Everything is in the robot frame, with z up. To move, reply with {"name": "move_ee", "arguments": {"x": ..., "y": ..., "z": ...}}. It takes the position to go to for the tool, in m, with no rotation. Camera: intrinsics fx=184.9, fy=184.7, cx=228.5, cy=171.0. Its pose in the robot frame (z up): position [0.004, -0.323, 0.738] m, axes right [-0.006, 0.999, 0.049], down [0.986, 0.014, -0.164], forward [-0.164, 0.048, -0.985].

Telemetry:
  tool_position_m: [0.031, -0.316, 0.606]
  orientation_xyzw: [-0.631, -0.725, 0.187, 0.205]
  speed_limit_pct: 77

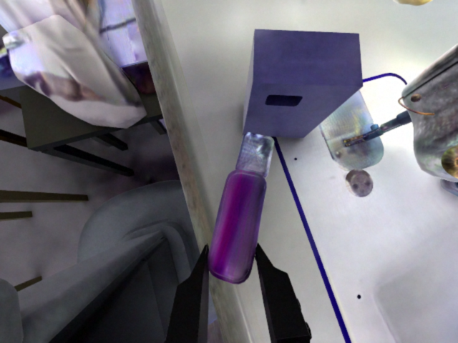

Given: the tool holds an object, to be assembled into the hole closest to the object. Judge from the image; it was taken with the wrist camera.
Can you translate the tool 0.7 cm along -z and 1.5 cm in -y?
{"name": "move_ee", "arguments": {"x": 0.031, "y": -0.331, "z": 0.599}}
